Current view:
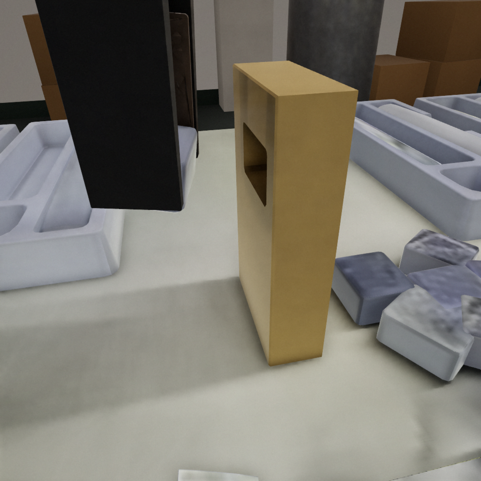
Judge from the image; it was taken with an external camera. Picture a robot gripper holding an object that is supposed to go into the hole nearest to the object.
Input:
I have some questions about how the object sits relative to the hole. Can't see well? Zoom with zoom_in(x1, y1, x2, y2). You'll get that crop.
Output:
zoom_in(120, 90, 290, 260)
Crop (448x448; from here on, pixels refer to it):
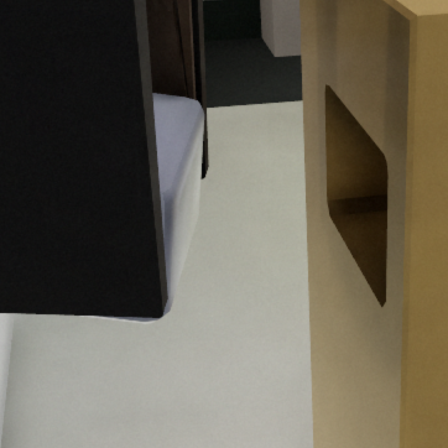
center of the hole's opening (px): (353, 189)
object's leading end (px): (188, 206)
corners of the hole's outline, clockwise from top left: (324, 79), (388, 159), (385, 314), (327, 211)
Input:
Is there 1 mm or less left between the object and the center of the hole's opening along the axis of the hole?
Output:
no
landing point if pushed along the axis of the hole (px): (360, 189)
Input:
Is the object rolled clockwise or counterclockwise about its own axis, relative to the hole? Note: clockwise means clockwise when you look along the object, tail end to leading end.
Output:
clockwise
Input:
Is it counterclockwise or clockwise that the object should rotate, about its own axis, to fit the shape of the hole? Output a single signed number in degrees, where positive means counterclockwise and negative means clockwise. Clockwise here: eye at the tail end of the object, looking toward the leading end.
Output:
3
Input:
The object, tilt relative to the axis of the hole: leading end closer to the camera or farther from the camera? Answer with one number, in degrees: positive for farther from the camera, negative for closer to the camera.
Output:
-9
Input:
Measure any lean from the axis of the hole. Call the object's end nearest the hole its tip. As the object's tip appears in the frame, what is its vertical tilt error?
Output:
Tip tilted down
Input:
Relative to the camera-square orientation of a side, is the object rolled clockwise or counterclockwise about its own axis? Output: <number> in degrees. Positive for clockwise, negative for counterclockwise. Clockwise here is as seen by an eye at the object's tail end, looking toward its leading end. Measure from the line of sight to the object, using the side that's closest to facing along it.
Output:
25
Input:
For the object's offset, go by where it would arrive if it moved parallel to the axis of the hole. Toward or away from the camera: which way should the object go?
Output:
Away from the camera
